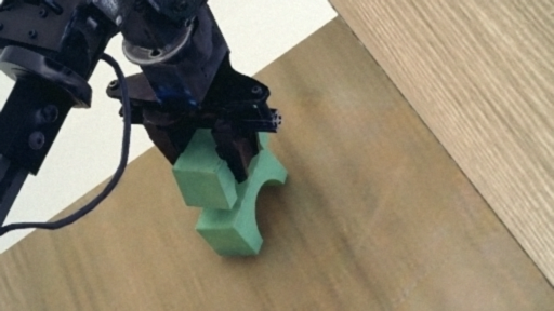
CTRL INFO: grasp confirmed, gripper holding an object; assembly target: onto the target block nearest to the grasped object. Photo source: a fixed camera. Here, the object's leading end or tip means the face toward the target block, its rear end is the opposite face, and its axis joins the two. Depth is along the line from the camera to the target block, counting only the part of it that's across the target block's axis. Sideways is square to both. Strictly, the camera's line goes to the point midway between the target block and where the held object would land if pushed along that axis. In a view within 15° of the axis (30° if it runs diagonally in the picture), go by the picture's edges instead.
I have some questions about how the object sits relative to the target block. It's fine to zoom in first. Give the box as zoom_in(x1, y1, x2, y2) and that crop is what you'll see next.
zoom_in(170, 111, 370, 311)
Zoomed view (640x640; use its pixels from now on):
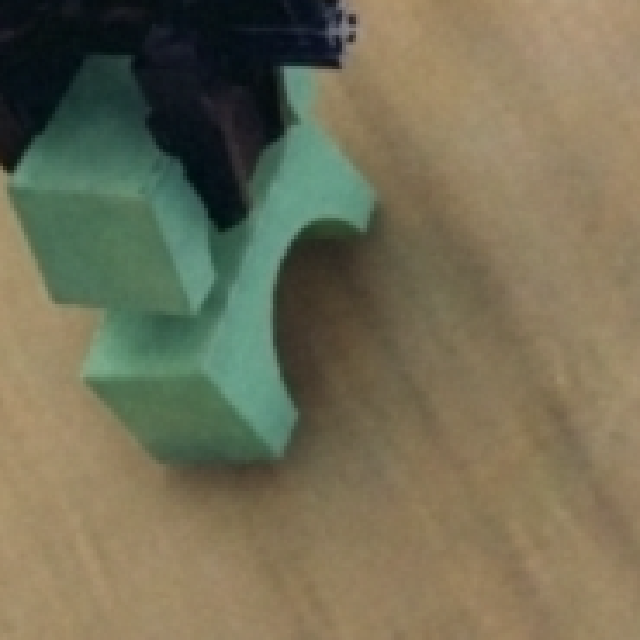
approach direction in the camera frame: [0.48, 0.60, 0.64]
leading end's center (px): (188, 196)
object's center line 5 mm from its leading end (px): (180, 177)
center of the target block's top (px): (188, 238)
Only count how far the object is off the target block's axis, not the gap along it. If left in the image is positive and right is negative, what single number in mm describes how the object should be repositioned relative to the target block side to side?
+5 mm
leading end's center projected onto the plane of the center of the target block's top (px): (209, 222)
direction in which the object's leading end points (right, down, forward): [0.27, 0.73, 0.63]
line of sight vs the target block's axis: 50°
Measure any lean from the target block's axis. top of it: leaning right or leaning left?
right
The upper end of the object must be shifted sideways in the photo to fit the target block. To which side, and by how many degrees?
Left, 14°
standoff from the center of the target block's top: 8 mm
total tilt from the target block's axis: 15°
